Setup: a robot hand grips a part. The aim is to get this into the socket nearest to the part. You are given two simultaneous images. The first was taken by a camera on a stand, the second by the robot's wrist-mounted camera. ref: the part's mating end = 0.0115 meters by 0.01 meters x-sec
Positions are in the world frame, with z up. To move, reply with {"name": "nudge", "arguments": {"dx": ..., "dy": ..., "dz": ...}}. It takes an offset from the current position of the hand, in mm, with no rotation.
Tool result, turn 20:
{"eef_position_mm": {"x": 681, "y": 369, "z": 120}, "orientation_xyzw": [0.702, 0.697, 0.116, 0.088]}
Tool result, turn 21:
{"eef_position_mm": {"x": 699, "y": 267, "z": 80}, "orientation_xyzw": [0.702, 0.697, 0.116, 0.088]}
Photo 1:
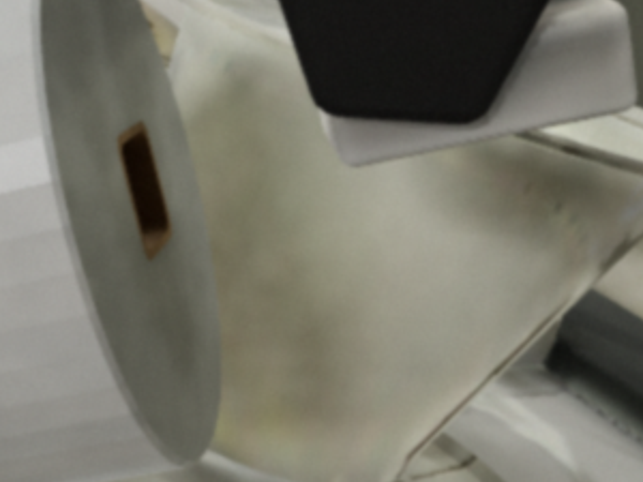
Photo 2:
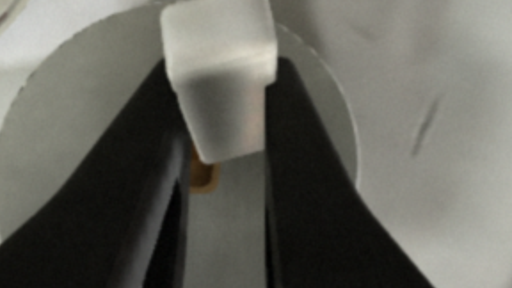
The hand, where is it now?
{"x": 699, "y": 267, "z": 80}

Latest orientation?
[0.702, 0.697, 0.116, 0.088]

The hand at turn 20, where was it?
{"x": 681, "y": 369, "z": 120}
